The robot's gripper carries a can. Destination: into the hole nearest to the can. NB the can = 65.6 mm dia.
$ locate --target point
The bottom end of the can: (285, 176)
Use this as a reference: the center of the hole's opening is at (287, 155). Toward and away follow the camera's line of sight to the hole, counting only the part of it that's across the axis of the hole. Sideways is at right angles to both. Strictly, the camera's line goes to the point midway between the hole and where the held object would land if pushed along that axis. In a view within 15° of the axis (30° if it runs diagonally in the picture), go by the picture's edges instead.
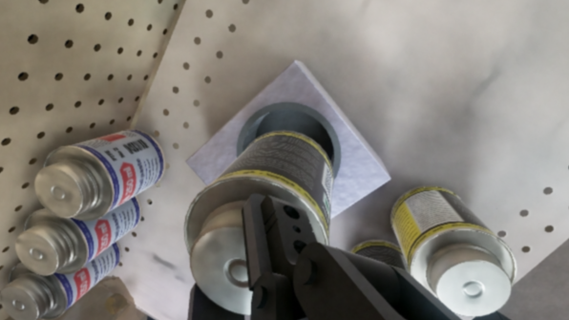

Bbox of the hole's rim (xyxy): [242, 109, 334, 198]
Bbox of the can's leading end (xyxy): [239, 130, 334, 219]
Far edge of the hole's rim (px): (267, 192)
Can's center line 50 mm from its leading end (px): (268, 212)
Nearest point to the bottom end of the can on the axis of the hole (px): (280, 167)
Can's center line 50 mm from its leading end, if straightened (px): (270, 208)
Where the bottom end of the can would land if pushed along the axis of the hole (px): (291, 164)
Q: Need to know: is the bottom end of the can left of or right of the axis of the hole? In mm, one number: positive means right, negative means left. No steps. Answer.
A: 6.2
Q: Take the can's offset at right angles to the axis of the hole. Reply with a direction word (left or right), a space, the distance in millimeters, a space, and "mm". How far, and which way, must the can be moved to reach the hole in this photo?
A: left 6.2 mm
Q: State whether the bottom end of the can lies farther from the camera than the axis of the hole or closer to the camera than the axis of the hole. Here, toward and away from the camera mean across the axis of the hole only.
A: Farther
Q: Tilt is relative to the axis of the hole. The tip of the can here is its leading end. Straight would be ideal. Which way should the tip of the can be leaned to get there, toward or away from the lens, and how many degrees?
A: Away from the lens, 3°
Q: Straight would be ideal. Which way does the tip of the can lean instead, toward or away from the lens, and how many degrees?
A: Toward the lens, 3°
